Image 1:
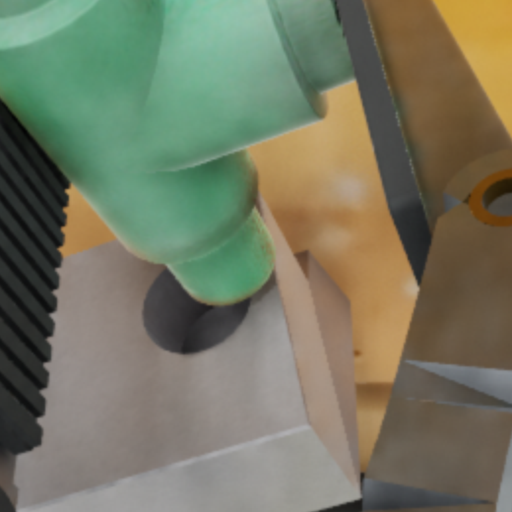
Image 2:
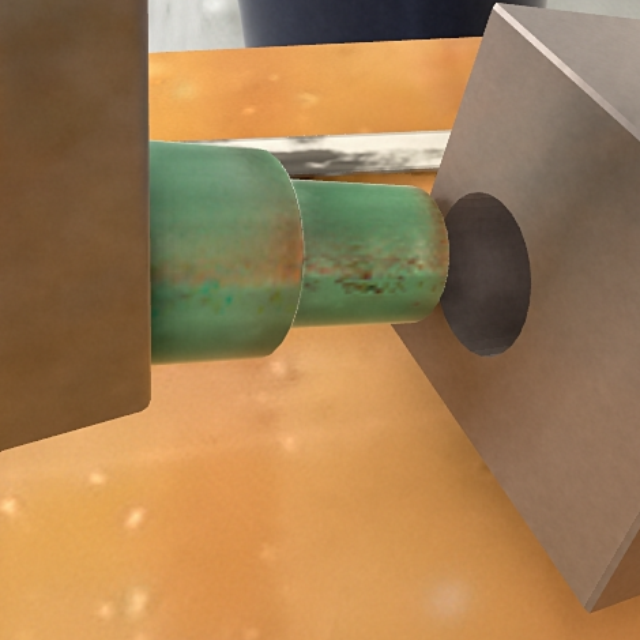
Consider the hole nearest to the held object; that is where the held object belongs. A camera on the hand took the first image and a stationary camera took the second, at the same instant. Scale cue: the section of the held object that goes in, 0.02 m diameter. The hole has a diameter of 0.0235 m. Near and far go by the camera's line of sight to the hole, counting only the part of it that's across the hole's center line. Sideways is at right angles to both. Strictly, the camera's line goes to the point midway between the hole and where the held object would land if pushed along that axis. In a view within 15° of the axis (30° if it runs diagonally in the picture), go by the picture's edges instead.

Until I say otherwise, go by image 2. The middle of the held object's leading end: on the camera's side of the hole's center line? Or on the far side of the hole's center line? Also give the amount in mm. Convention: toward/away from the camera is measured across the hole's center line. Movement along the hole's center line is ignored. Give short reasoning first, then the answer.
Image 2: leading end at (412, 254), hole at (480, 274)
Image 1: leading end at (227, 261), hole at (196, 301)
Let g be the gap along the axis, d the offset away from image 2's camera, and s the offset downward in image 2
s ≈ -3.6 mm
In image 2 it looks 9.6 mm out along the axis: 0.82 g + 0.57 d + 0.01 s = 9.6
In image 1 it looks 9.7 mm across the axis (right is positive): 0.96 d - 0.29 s = 9.7
Solving: g = 5.5 mm, d = 9.0 mm
Answer: far side, 9.0 mm
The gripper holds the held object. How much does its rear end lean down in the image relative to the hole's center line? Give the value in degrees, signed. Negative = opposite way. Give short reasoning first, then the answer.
Leading end at (412, 254)
30 mm back along its center line: (214, 254)
If it were straight, that would be at (211, 268)
The difference has a component of 13.3 px up in the image
At about 7.84 px/mm, that's 13.3 / 7.84 = 1.7 mm
Its rear end leans asin(1.7 / 30) = 3° that way, so its leading end points down in the image
Answer: -3
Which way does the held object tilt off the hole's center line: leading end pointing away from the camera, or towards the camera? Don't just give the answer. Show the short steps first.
Leading end at (412, 254)
30 mm back along its center line: (214, 254)
If it were straight, that would be at (211, 268)
The difference has a component of 3.2 px towards the camera
At about 2.83 px/mm, that's 3.2 / 2.83 = 1.1 mm
Its rear end leans asin(1.1 / 30) = 2° that way, so its leading end points away from the camera
Answer: away
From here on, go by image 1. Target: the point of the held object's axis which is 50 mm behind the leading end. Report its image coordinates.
(121, 106)
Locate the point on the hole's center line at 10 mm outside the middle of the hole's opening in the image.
(177, 276)
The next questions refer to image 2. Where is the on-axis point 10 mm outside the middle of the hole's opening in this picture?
(420, 279)
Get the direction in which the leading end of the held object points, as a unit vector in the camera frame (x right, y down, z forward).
[0.77, -0.01, 0.64]
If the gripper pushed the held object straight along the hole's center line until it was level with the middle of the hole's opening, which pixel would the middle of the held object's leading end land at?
(443, 252)
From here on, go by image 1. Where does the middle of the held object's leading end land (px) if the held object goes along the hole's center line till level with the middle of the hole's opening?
(236, 275)
